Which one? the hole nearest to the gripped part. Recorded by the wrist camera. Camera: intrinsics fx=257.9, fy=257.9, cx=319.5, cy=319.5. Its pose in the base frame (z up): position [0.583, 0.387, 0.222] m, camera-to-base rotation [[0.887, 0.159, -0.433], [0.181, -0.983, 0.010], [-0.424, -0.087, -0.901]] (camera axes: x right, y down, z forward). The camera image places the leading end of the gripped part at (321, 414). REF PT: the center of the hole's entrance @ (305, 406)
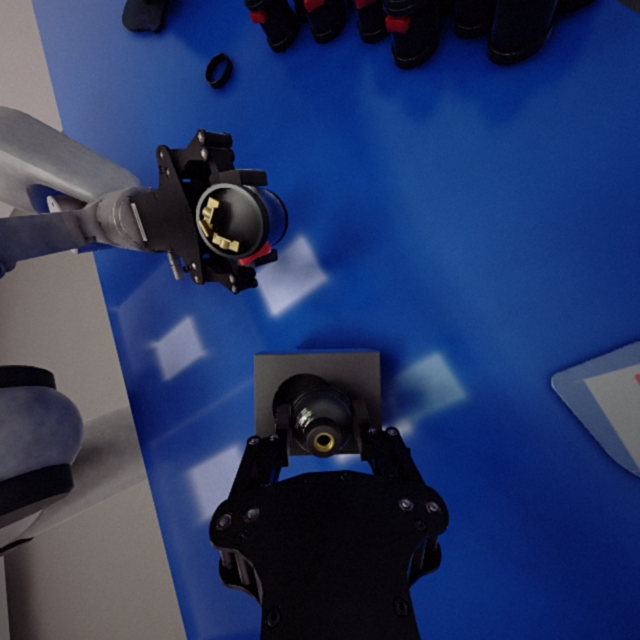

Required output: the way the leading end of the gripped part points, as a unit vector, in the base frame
[-0.48, 0.12, -0.87]
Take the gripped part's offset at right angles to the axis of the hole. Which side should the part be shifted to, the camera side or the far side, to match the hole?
The camera side, 4.1 mm.
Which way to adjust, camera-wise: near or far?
Near.
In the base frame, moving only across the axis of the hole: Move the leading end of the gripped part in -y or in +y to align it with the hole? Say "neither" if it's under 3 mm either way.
neither
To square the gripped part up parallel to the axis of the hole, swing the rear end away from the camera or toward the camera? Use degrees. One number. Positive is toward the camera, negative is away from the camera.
+9
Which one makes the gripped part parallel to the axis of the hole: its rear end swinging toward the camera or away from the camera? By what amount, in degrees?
toward, 9°
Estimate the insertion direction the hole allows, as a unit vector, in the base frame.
[-0.45, -0.03, -0.89]
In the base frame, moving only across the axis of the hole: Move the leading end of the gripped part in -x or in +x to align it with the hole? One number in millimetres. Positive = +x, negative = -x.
-10.4
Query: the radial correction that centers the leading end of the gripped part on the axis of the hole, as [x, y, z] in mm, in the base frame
[-10.4, 2.2, 5.1]
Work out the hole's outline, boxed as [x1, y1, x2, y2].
[272, 373, 337, 439]
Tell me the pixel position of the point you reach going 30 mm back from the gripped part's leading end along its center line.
(323, 441)
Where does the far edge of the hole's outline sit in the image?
(304, 439)
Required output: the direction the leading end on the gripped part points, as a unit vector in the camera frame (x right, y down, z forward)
[-0.04, -0.12, 0.99]
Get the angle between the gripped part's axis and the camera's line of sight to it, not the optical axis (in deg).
27°
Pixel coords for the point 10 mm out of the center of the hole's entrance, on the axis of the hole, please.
(304, 410)
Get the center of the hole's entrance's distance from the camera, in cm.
18.6 cm
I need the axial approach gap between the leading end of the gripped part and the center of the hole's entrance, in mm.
4.2 mm
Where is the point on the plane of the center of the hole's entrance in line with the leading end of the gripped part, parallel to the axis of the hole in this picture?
(321, 412)
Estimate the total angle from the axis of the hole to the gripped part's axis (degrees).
9°
